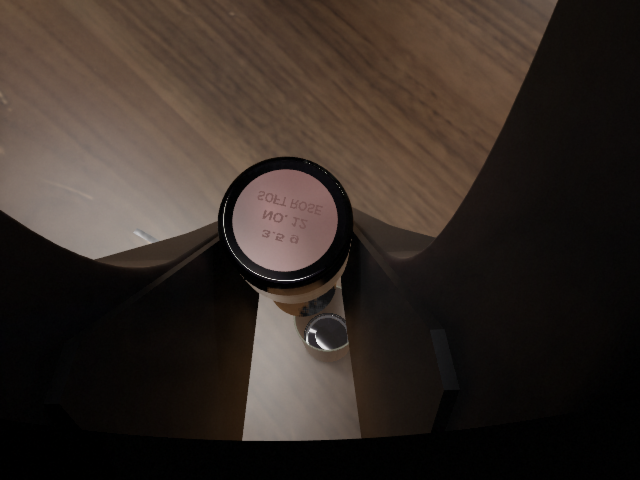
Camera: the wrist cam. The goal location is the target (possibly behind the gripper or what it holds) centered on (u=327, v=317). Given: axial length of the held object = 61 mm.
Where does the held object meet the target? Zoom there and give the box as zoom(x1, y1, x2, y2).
zoom(190, 200, 400, 410)
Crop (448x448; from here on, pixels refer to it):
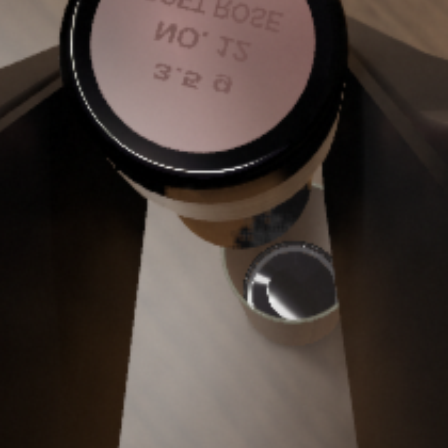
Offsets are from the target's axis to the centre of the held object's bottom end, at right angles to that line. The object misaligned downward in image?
No
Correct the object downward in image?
Yes
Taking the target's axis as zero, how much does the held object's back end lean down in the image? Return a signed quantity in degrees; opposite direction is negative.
3
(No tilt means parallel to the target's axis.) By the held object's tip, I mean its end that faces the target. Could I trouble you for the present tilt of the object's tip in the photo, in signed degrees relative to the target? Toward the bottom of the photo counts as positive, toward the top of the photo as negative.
-3°
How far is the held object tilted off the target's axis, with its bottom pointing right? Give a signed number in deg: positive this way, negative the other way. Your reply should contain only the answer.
0
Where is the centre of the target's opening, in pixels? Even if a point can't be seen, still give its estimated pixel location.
(293, 250)
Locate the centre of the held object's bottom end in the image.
(239, 176)
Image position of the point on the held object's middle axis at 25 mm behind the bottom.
(229, 138)
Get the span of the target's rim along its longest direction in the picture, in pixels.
137
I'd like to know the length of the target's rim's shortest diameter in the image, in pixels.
134
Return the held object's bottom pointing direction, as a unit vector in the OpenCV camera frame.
[0.01, 0.21, 0.98]
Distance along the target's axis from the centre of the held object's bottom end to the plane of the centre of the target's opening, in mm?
Unclear when looking along the axis: about 16 to 33 mm. A look from the side would settle it.
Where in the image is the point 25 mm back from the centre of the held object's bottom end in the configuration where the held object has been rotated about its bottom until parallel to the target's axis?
(227, 125)
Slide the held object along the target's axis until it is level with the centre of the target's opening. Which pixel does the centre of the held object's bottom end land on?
(249, 218)
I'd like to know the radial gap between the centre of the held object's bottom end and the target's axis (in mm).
7.1
